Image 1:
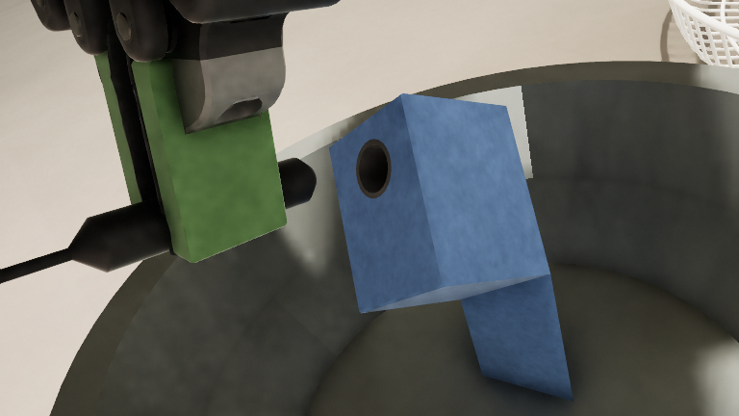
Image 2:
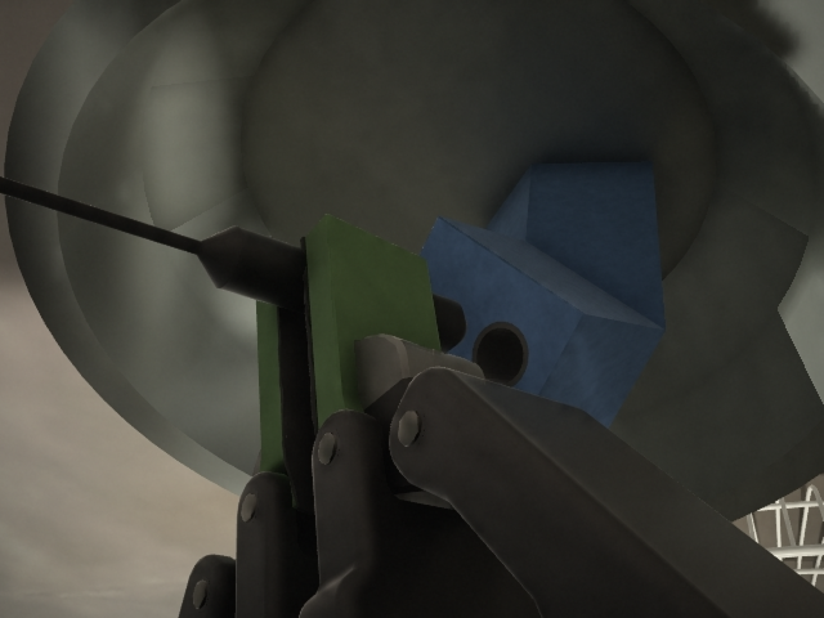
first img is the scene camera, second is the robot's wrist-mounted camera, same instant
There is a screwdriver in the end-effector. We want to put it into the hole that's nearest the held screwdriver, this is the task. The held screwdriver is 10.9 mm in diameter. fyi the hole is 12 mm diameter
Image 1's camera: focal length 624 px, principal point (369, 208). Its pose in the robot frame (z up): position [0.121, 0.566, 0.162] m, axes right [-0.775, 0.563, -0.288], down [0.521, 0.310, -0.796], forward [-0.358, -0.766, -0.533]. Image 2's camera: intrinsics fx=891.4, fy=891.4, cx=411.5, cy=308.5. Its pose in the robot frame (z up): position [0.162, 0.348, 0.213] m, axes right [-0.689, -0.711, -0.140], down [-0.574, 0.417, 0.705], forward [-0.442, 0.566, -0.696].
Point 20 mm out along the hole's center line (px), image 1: (302, 166)
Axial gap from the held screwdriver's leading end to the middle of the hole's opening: 16.3 mm
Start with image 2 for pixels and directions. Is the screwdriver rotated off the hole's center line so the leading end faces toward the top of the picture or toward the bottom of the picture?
Down
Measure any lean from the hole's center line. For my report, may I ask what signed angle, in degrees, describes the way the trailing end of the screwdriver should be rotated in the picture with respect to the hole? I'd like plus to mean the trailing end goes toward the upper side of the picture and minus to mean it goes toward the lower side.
-8°
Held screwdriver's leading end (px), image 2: (457, 330)
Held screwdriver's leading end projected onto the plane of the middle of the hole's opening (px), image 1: (364, 177)
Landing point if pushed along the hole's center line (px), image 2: (505, 337)
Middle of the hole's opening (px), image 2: (499, 356)
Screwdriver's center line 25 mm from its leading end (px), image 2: (351, 296)
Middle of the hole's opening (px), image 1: (373, 168)
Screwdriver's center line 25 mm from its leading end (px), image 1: (215, 207)
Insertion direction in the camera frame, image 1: [0.81, -0.01, 0.59]
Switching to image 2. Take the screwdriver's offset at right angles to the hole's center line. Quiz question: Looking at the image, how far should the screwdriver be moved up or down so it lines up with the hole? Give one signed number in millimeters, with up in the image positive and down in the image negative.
-4.1 mm
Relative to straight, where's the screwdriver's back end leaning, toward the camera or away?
It's leaning away from the camera.
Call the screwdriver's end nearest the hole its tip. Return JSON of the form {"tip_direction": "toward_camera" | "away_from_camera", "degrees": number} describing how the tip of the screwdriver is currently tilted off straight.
{"tip_direction": "toward_camera", "degrees": 14}
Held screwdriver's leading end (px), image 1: (308, 176)
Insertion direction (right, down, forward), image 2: [0.66, 0.11, 0.75]
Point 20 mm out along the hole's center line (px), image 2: (439, 349)
